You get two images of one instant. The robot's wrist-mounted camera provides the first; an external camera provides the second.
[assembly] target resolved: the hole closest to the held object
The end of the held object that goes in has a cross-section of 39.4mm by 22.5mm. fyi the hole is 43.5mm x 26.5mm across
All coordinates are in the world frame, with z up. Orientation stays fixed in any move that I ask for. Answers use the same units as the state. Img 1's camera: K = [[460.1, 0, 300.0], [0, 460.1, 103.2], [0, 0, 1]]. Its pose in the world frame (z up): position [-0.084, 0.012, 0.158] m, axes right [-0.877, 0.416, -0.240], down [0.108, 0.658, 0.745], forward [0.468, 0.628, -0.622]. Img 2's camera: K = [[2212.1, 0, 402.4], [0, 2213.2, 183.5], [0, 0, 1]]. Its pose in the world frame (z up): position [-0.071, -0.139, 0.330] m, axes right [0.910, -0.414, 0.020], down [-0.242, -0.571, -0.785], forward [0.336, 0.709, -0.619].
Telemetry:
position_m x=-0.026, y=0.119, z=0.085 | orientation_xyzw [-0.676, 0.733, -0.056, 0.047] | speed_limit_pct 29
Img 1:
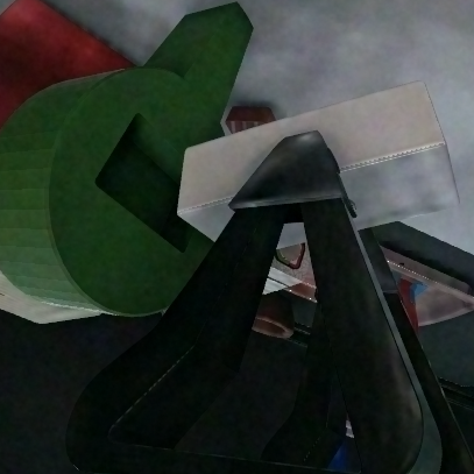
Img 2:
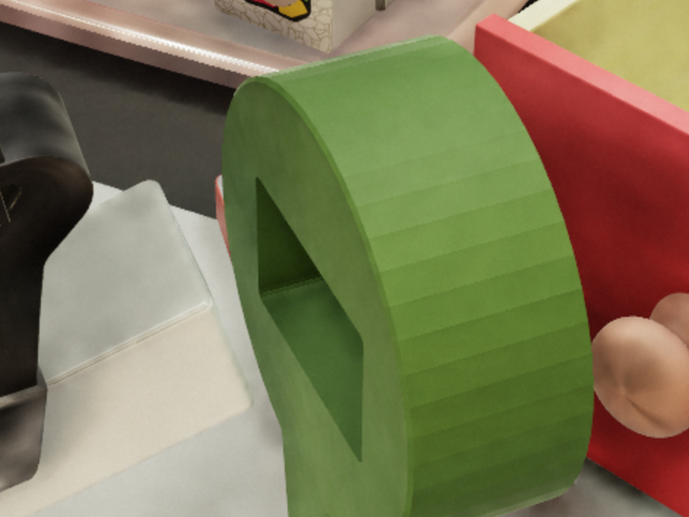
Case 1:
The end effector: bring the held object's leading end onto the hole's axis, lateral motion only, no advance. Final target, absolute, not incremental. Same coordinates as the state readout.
x=-0.026, y=0.107, z=0.084
